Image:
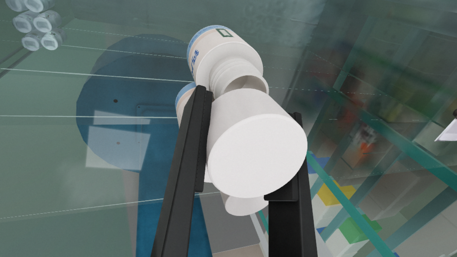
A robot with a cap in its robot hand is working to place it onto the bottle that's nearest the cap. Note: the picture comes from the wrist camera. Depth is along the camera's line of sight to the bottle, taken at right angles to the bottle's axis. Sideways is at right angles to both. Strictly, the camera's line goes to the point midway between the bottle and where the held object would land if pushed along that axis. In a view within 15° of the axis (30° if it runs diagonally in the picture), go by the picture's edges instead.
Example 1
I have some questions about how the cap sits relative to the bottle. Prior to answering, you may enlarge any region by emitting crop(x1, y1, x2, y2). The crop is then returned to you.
crop(130, 30, 310, 210)
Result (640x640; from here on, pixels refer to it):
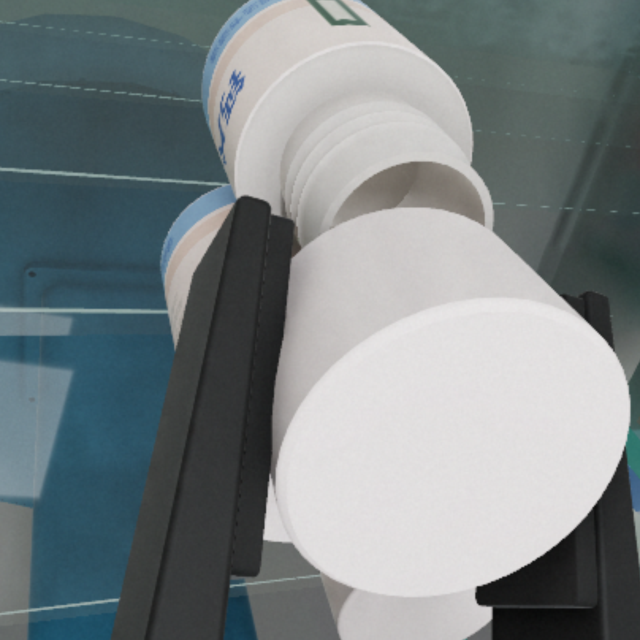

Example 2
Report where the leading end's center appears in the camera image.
[394, 347]

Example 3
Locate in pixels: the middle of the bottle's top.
[407, 240]

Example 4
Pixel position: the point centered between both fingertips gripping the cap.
[400, 288]

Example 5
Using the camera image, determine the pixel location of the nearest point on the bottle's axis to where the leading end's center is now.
[432, 276]

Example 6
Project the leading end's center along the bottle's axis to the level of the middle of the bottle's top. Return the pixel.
[373, 308]

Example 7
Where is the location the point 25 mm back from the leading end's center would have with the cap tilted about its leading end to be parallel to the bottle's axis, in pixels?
[467, 478]

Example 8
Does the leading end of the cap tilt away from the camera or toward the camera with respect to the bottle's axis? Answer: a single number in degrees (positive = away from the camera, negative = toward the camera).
+8

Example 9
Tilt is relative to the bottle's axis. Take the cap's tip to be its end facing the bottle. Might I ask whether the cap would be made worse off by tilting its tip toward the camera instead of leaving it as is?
No

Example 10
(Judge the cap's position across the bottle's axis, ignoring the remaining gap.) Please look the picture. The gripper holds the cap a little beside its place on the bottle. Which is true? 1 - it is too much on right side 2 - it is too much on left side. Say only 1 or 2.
2

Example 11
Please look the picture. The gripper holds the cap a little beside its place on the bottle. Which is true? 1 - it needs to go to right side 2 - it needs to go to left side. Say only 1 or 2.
1

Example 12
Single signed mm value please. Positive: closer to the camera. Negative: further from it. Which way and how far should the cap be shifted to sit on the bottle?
7

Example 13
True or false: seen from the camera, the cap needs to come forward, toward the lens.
True
